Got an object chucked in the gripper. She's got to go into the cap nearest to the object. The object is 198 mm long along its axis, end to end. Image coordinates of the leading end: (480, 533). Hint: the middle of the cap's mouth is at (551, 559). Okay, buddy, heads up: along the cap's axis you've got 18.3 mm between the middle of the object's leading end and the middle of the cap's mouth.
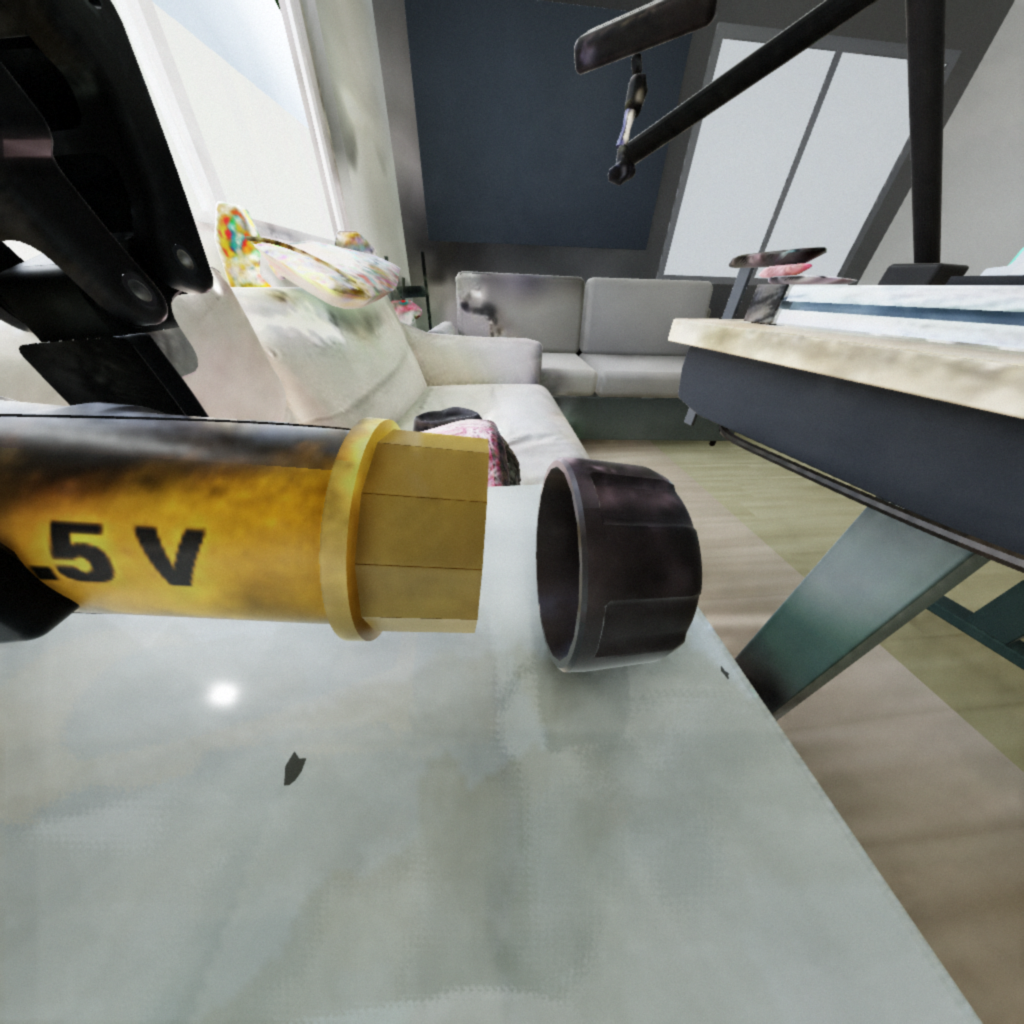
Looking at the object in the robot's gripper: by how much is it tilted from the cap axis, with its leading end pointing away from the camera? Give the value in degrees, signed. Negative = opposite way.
2.9
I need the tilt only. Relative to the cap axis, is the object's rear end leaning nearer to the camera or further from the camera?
nearer
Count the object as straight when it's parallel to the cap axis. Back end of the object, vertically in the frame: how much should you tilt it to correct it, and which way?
2.9°, down
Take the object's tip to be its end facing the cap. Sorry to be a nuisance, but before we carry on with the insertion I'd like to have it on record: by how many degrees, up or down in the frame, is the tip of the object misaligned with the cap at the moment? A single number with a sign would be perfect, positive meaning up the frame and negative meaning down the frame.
-2.9°
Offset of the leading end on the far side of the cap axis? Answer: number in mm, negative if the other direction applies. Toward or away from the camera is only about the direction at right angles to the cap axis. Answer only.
-2
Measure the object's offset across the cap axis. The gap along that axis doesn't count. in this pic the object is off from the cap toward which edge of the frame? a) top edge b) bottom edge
a
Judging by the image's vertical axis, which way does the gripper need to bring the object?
Down
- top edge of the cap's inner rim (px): (550, 469)
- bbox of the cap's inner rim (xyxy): [536, 466, 579, 659]
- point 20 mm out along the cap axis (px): (473, 559)
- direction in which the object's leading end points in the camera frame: [0.99, 0.07, 0.13]
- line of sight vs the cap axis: 77.7°
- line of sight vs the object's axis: 88.1°
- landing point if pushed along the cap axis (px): (553, 534)
